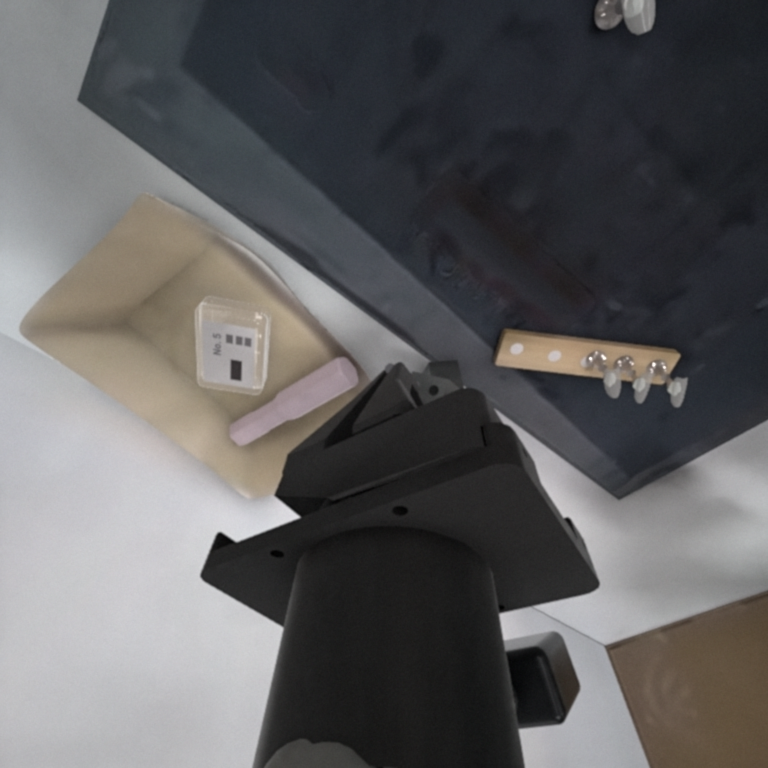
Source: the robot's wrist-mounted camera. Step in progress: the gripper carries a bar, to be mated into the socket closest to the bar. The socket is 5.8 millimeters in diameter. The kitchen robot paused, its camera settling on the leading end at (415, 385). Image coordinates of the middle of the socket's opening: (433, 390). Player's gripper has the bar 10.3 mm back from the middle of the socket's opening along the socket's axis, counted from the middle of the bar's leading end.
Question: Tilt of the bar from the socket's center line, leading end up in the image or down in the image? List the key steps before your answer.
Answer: Leading end at (415, 385)
20 mm back along its center line: (396, 372)
If it were straight, that would be at (399, 375)
The difference has a component of 2.9 px up in the image
At about 2.0 px/mm, that's 2.9 / 2.0 = 1.4 mm
Its back end leans asin(1.4 / 20) = 4° that way, so its leading end points down in the image
Final answer: down
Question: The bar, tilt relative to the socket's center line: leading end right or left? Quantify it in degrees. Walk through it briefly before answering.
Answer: Leading end at (415, 385)
20 mm back along its center line: (396, 372)
If it were straight, that would be at (399, 375)
The difference has a component of 3.7 px left
At about 1.94 px/mm, that's 3.7 / 1.94 = 1.9 mm
Its back end leans asin(1.9 / 20) = 5° that way, so its leading end points right
Final answer: right, 5°
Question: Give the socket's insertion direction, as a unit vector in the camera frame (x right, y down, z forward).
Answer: [0.43, 0.25, 0.87]
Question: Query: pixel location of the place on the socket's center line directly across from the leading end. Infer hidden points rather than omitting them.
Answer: (426, 385)
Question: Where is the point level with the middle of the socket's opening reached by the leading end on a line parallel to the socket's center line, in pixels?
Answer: (422, 390)
